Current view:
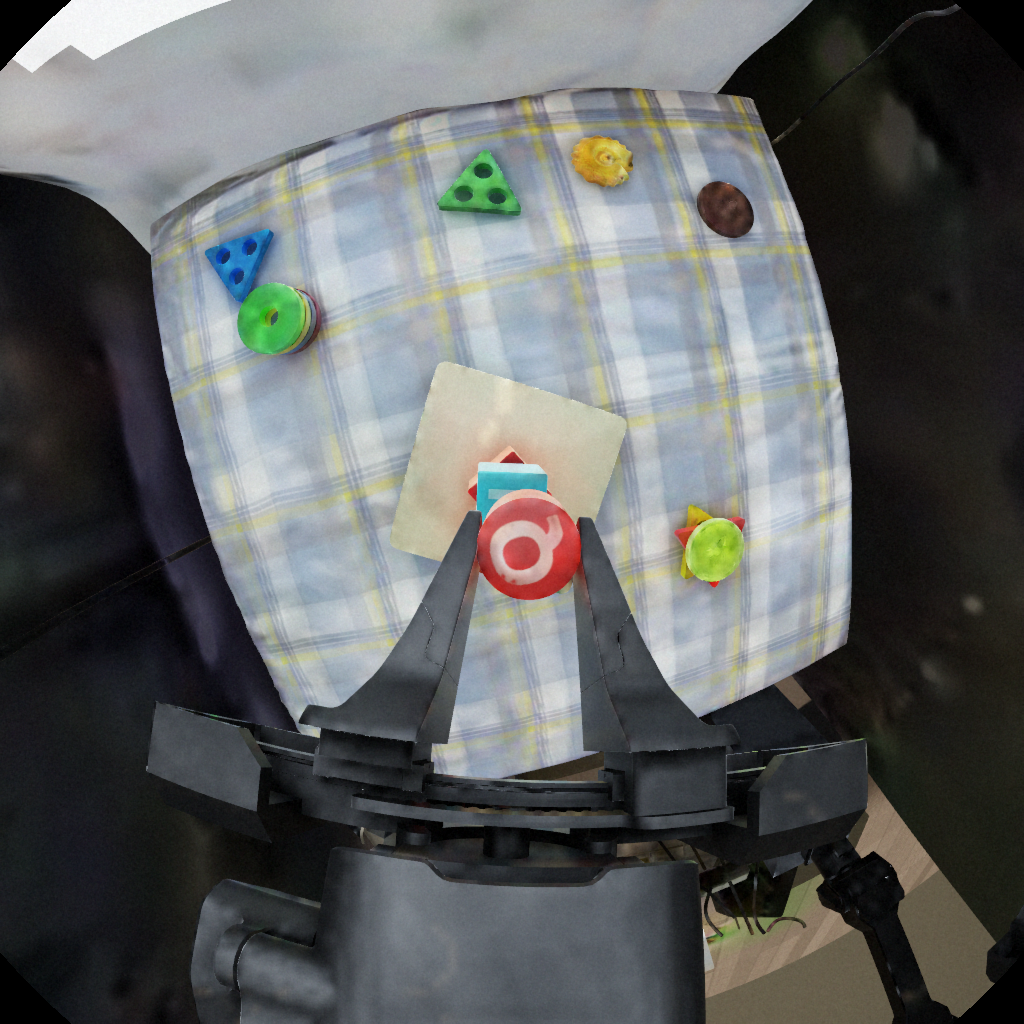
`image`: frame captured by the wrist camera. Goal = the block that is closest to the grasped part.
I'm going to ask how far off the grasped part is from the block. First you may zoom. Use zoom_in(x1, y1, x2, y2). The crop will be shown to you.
zoom_in(440, 420, 610, 590)
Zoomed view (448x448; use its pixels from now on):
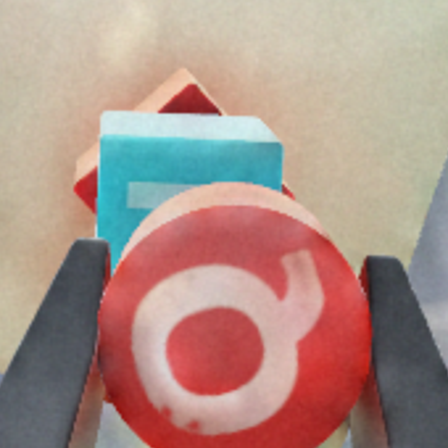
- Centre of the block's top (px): [188, 230]
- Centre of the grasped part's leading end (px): [230, 297]
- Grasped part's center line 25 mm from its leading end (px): [233, 337]
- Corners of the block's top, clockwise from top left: [98, 133], [286, 141], [273, 322], [92, 317]
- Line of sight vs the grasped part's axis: 11 degrees

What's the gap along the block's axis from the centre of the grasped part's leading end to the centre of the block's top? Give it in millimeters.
Can't tell exactly from nearly end-on: about 16 to 36 mm. A look from the side would help.
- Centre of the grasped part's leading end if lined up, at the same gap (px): [203, 285]
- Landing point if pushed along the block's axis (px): [211, 239]

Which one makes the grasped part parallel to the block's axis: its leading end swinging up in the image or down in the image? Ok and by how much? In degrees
Up, 5 degrees

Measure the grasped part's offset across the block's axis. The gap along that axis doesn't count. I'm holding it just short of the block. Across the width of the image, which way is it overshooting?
To the right.

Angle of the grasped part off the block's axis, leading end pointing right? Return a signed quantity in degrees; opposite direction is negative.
4

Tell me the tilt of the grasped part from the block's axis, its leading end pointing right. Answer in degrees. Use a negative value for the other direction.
4

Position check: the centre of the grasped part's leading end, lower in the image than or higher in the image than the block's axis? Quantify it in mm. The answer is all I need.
Lower, 1.6 mm
